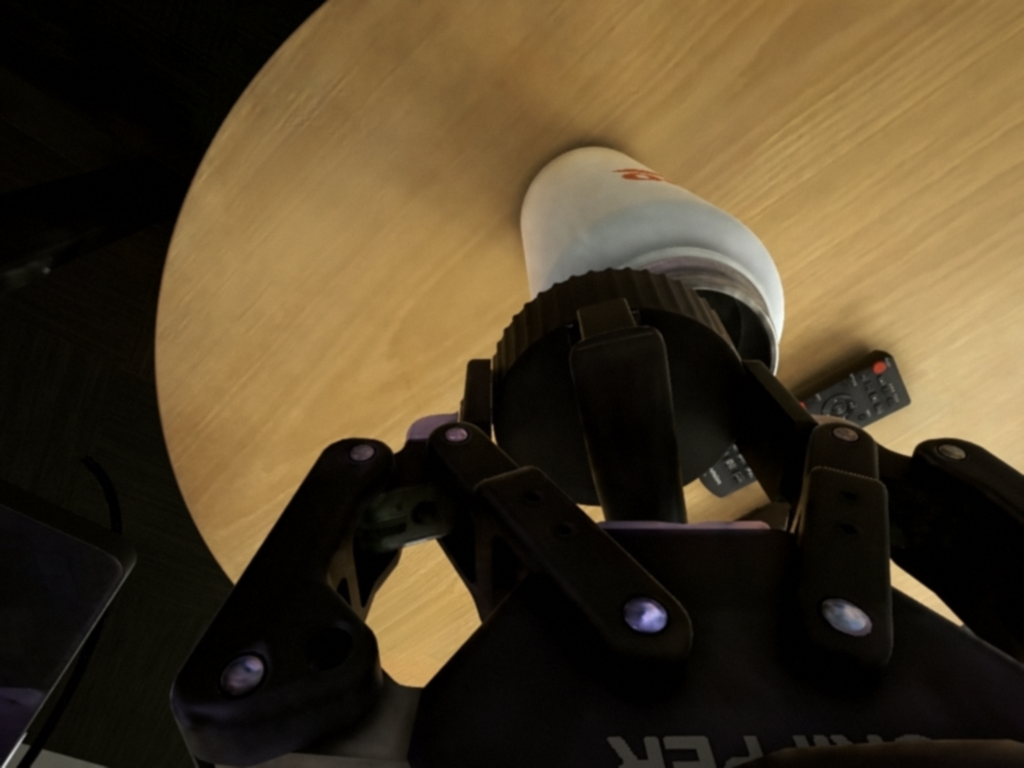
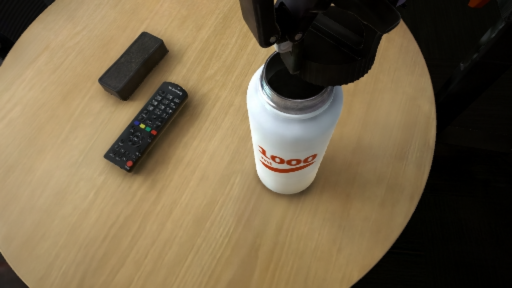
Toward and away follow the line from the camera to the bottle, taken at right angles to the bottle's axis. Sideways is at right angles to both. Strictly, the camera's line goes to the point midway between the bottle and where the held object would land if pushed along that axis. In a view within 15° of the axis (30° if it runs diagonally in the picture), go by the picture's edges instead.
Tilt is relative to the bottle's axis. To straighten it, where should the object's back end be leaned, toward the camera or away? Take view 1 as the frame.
It should be leaned toward the camera.
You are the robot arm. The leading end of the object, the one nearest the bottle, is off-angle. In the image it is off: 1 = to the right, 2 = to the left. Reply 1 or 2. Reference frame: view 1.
1
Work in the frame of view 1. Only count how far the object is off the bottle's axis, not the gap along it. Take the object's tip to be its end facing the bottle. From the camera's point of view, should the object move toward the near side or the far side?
Toward the far side.
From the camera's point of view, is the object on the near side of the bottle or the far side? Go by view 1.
The near side.
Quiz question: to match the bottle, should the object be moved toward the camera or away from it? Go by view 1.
Away from it
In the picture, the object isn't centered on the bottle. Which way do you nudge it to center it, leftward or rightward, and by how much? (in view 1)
Rightward, 21.3 mm
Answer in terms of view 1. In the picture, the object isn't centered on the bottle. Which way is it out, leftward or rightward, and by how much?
Leftward, 21.3 mm
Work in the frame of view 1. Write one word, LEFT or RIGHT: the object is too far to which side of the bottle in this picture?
LEFT
